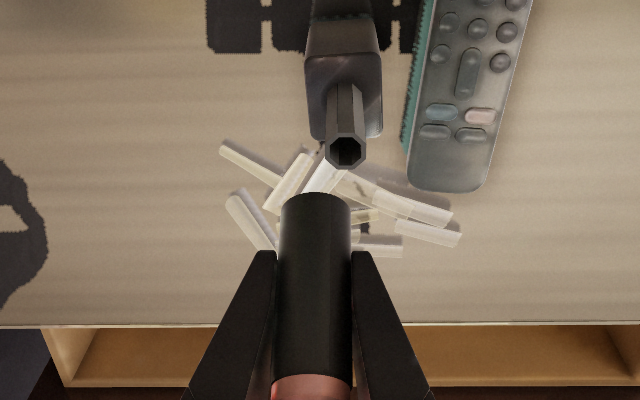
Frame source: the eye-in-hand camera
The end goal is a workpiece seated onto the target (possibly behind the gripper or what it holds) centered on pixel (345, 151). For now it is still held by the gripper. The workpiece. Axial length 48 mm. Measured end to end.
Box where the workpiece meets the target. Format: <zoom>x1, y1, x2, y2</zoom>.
<zoom>160, 10, 550, 400</zoom>
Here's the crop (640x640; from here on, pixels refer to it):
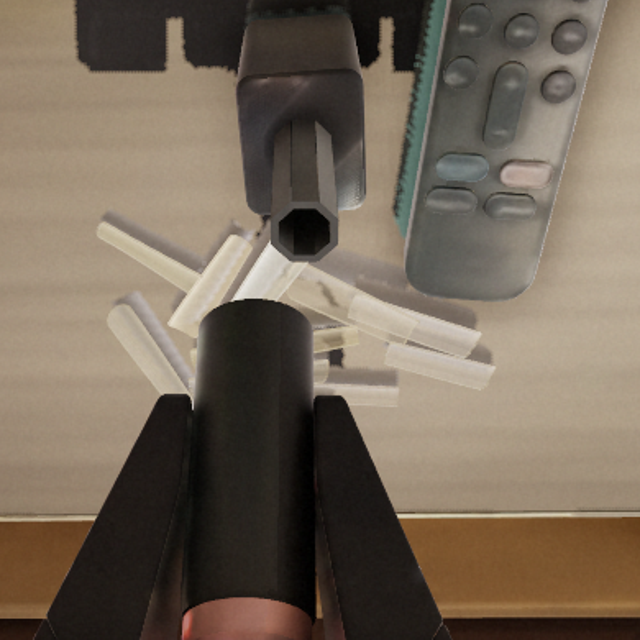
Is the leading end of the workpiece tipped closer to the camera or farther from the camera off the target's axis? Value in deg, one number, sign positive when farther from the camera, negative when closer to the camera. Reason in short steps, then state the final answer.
If it were straight, the workpiece would be seen about 34° from end-on
It's seen about 52° from end-on
Its tail end leans 52 - 34 = 18° farther from the camera, so its leading end points closer to the camera
Final answer: -18
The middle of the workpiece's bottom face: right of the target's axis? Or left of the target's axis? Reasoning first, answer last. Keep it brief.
Leading end at (255, 335), target at (304, 232)
Gap along the axis ≈ 33.2 mm
Pushed straight on, it lands at (262, 231)
Its miss has a component of 42.1 px left
Scale that way ≈ 5.62 px/mm
Offset = 42.1 / 5.62 = 7.5 mm
Final answer: Left
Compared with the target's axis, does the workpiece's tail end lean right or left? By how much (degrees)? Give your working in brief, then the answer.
Leading end at (255, 335)
30 mm back along its center line: (250, 521)
If it were straight, that would be at (247, 473)
The difference has a component of 2.6 px right
At about 8.05 px/mm, that's 2.6 / 8.05 = 0.3 mm
Its tail end leans asin(0.3 / 30) = 1° that way, so its leading end points left
Final answer: 1 degree right
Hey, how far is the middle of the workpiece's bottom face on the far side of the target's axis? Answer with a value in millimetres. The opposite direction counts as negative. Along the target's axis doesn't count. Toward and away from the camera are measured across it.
0.1
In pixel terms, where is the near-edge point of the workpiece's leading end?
(255, 298)
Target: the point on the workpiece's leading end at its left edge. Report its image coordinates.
(198, 335)
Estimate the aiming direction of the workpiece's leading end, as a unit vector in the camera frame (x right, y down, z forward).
[0.02, -0.77, 0.63]
